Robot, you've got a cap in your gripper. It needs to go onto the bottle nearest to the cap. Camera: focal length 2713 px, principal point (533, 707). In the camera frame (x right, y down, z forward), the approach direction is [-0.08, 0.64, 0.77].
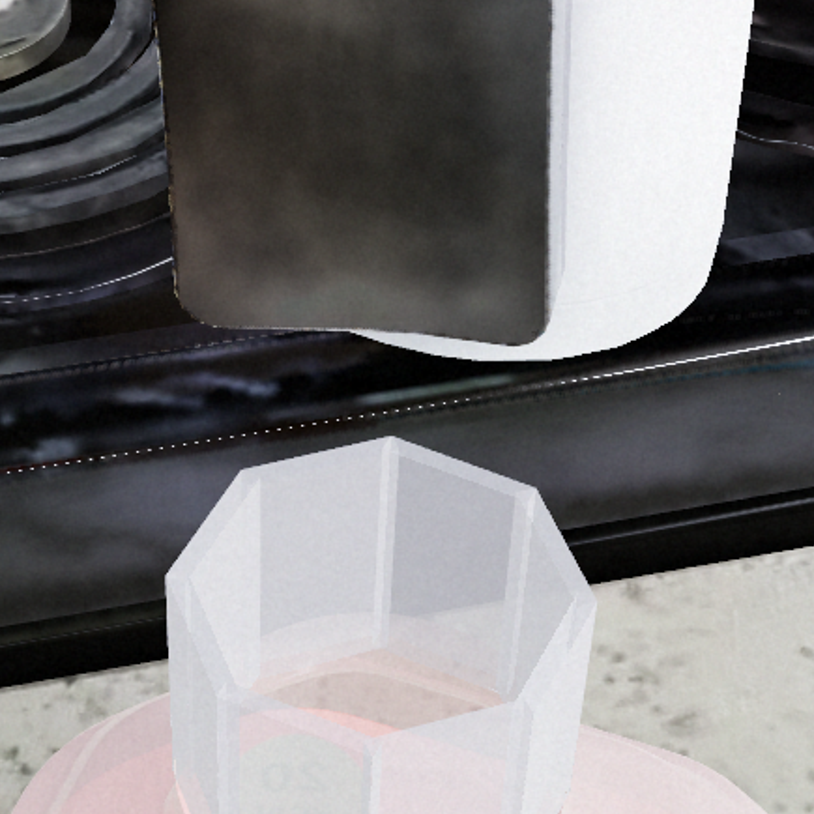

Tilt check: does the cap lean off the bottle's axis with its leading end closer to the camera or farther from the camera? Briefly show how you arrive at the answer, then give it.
If it were straight, the cap would be seen about 50° from end-on
It's seen about 58° from end-on
Its rear end leans 58 - 50 = 8° farther from the camera, so its leading end points closer to the camera
So: closer
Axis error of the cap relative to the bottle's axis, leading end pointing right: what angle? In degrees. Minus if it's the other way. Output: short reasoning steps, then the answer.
Leading end at (460, 210)
10 mm back along its center line: (482, 70)
If it were straight, that would be at (469, 82)
The difference has a component of 11.9 px right
At about 16.54 px/mm, that's 11.9 / 16.54 = 0.7 mm
Its rear end leans asin(0.7 / 10) = 4° that way, so its leading end points left
So: -4
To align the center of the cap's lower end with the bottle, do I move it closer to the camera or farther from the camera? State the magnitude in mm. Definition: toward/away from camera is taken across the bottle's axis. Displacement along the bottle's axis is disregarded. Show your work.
Leading end at (460, 210), bottle at (382, 589)
Gap along the axis ≈ 16.9 mm
Pushed straight on, it lands at (445, 404)
Its miss has a component of 188.4 px farther from the camera
Scale that way ≈ 10.94 px/mm
Offset = 188.4 / 10.94 = 17.2 mm
So: closer, 17.2 mm
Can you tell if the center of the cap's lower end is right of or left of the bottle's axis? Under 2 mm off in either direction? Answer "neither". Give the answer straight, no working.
right
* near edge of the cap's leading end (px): (455, 362)
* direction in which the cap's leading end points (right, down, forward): [-0.15, 0.73, 0.67]
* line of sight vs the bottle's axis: 42°
